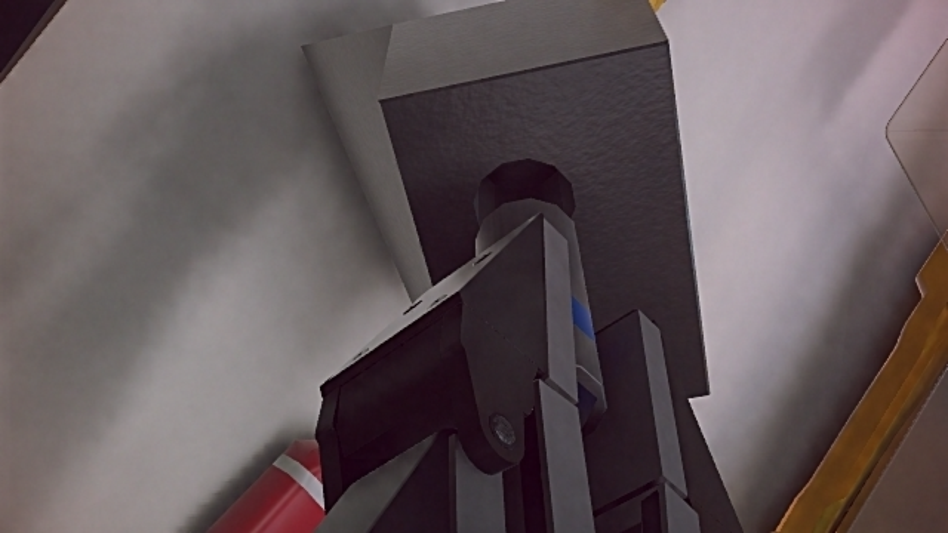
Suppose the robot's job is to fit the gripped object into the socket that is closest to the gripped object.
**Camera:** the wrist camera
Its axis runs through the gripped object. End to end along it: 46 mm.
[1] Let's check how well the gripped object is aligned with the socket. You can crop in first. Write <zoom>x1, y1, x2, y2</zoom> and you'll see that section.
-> <zoom>420, 130, 640, 350</zoom>
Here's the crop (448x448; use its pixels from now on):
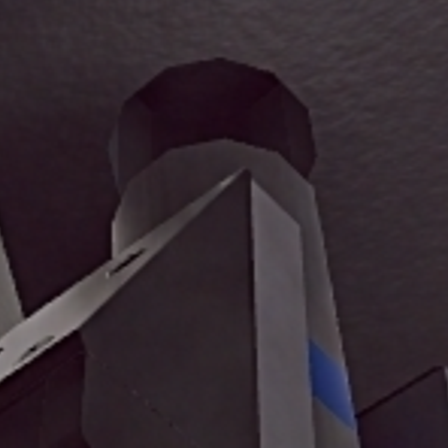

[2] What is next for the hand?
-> Swing the gripped object's rear end 3° toward the camera, pivoting on its leading end. Move the gripped object 1 mm toward the camera. Then guide it straight in.
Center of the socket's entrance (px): (212, 152)
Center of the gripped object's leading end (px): (216, 226)
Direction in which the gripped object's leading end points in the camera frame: [-0.01, -0.58, 0.82]
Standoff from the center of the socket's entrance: 13 mm
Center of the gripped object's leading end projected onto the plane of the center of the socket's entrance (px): (210, 160)
